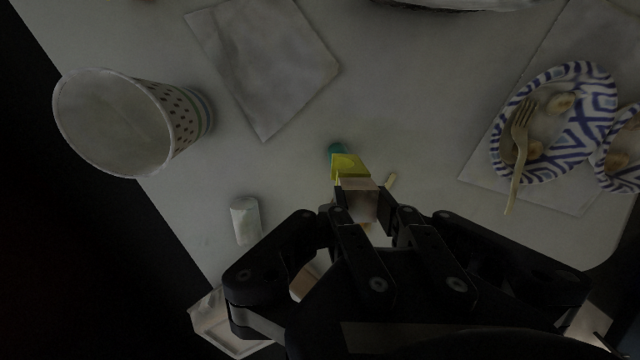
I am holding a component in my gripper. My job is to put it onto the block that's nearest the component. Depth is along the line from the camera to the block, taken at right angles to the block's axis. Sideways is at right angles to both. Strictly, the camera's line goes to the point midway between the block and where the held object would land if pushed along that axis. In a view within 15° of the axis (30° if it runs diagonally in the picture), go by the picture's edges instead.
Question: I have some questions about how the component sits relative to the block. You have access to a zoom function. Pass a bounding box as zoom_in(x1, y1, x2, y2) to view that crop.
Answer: zoom_in(300, 130, 400, 230)
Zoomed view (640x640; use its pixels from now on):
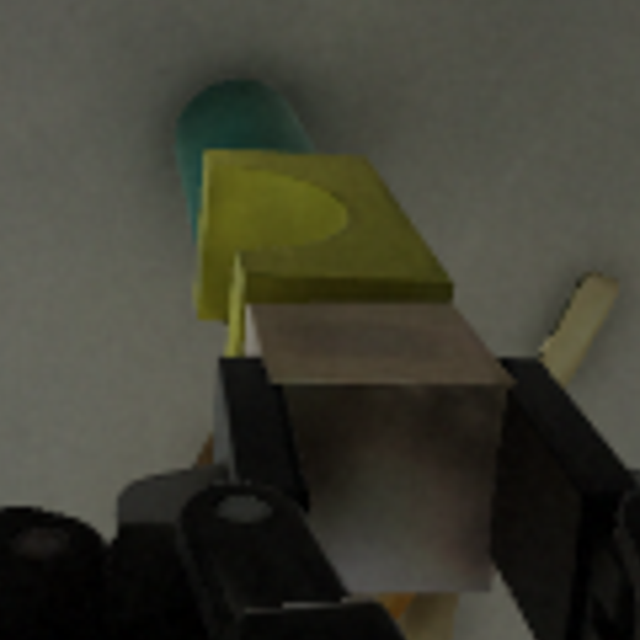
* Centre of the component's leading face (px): (344, 398)
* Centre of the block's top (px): (337, 373)
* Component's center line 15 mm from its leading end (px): (364, 444)
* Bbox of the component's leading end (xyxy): [238, 301, 454, 491]
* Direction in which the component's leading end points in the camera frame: [-0.02, -0.33, 0.94]
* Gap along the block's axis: 5 mm
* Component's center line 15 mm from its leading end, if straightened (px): (365, 452)
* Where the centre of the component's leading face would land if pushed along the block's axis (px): (338, 383)
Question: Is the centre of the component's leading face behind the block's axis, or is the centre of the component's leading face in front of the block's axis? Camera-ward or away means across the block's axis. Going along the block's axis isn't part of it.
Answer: Behind
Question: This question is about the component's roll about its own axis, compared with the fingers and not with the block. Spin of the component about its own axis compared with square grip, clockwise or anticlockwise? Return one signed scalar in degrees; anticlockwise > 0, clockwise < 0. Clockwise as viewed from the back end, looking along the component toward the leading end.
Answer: 0
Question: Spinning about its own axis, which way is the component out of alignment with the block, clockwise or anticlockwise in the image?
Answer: It's out anticlockwise.
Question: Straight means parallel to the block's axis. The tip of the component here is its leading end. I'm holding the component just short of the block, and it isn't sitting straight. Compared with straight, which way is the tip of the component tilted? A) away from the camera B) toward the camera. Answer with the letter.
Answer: A
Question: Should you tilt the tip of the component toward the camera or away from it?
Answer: toward
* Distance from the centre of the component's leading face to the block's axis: 2 mm
